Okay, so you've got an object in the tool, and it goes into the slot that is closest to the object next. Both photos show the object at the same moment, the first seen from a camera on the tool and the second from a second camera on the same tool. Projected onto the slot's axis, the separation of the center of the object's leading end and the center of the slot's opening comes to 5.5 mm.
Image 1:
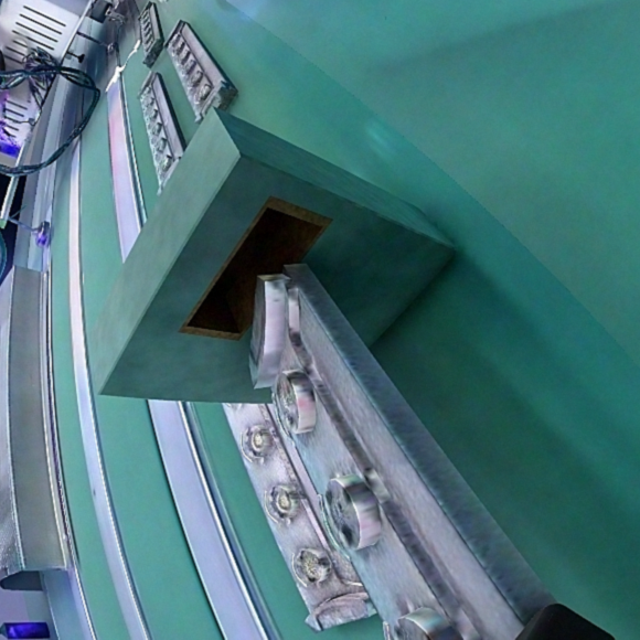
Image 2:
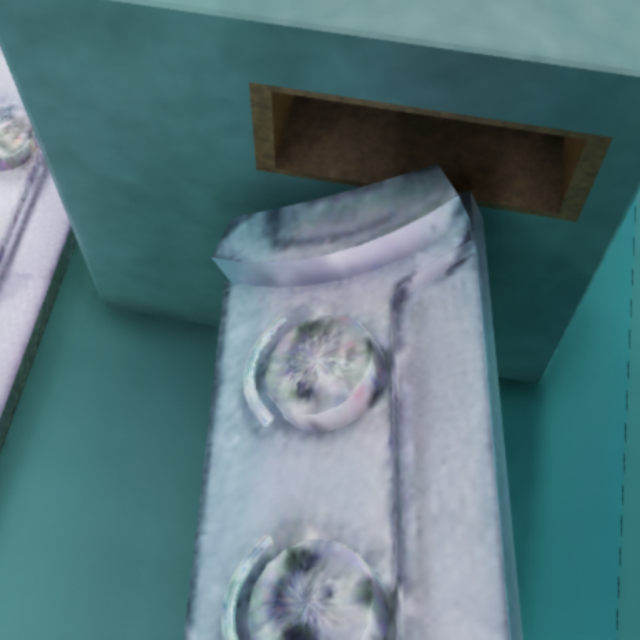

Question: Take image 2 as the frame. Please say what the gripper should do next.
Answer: Tilt the object's rear end 8.6 degrees to the left and 10.0 degrees further from the camera, pivoting on its leading end. Twist it 24.3 degrees clockwise, as seen from its rear end. Shift the object 8.7 mm to the right and 12.2 mm nearer to the camera. Then guide it straight in.
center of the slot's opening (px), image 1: [251, 278]
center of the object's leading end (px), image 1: [274, 322]
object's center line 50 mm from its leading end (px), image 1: [348, 461]
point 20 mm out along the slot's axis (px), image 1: [278, 335]
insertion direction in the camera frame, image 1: [-0.39, -0.59, 0.71]
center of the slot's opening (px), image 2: [420, 155]
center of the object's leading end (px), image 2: [347, 219]
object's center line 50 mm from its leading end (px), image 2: [343, 531]
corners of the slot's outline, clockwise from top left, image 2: [271, 91], [587, 139], [557, 213], [275, 168]
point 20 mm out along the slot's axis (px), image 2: [399, 275]
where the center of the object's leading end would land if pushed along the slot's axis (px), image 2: [354, 189]
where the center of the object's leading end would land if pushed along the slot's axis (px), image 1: [268, 308]
